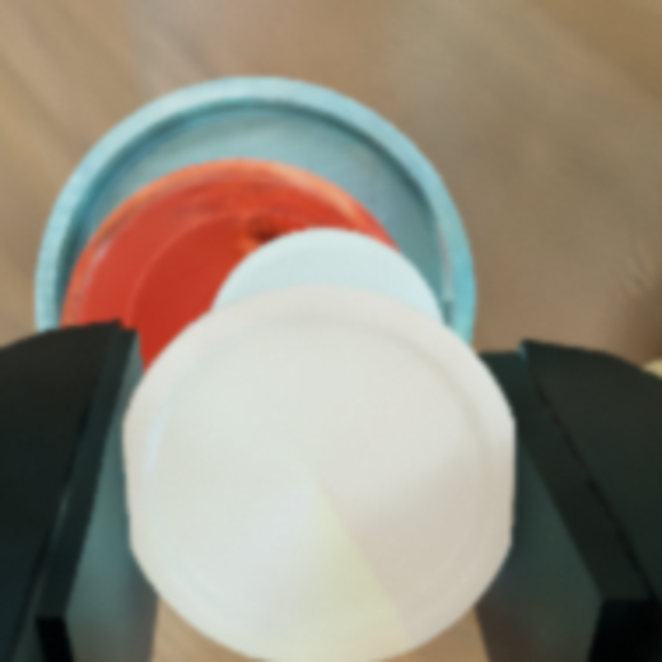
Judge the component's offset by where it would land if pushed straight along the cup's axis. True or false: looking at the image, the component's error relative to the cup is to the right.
True

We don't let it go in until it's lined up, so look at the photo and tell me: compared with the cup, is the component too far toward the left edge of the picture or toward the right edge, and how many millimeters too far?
Toward the right edge, 11 mm

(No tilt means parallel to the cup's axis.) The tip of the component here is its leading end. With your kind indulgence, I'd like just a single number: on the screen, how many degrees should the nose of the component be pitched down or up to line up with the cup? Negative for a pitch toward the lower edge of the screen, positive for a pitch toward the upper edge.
-9°

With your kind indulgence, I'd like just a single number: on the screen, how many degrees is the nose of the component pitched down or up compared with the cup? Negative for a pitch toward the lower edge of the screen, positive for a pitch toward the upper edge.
+9°

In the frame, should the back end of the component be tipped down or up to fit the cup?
up
